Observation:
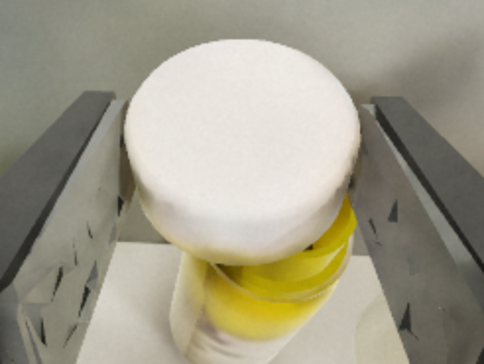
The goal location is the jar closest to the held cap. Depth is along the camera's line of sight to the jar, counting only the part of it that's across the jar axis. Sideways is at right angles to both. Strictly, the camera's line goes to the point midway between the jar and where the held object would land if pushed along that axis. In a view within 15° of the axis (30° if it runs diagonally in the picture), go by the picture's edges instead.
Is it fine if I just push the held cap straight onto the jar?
No. Tilt the held cap's top 9° right and 4° farther from the camera, pivoting on its bottom. Shift the held cap 9.2 mm right and 10.0 mm farther from the camera. Then slide it straight on.
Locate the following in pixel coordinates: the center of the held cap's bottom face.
(240, 172)
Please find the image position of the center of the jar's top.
(291, 193)
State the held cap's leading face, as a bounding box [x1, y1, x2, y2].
[137, 97, 344, 270]
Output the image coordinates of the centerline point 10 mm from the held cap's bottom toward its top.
(242, 131)
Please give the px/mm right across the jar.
5.4
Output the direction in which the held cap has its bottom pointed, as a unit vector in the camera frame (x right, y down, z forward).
[-0.01, 0.61, 0.79]
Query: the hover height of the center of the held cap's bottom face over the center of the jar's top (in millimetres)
13.2
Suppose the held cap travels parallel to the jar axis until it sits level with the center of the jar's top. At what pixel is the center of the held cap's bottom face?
(226, 214)
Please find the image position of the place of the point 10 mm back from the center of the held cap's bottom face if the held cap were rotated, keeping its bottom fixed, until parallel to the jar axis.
(254, 131)
